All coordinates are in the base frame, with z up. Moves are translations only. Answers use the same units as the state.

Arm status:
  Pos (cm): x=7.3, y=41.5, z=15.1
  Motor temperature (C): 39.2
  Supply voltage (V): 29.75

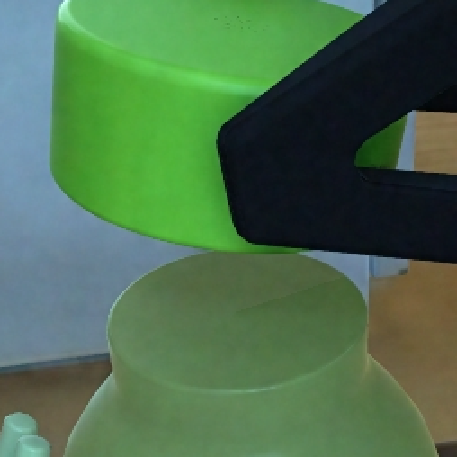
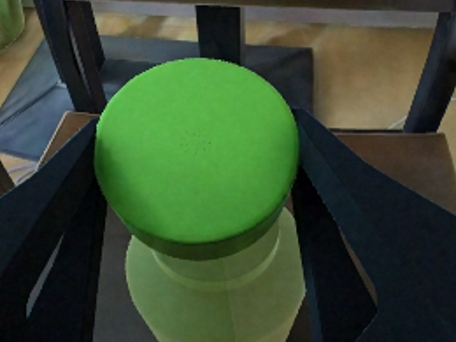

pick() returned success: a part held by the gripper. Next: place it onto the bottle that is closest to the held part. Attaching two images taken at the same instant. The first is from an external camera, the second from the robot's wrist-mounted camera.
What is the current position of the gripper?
x=7.3, y=41.5, z=15.1

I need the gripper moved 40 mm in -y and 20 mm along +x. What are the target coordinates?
x=9.3, y=37.5, z=15.1

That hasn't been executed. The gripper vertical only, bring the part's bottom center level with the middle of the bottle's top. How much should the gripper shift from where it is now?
x=0.0, y=0.0, z=-2.4
